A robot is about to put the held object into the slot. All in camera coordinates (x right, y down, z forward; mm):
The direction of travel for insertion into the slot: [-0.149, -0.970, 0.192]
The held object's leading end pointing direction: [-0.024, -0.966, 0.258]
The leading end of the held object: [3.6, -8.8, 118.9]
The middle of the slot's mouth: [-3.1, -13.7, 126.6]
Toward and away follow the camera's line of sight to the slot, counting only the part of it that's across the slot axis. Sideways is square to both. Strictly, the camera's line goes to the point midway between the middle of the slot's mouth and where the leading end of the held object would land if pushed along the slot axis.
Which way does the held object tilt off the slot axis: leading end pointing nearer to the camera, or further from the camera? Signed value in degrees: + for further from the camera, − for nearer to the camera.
4.1
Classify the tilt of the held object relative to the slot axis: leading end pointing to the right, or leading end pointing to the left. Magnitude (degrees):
Right, 7.0°
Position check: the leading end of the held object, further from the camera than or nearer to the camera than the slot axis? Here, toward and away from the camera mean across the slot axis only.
Nearer
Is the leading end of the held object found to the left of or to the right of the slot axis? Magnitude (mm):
Right, 6 mm
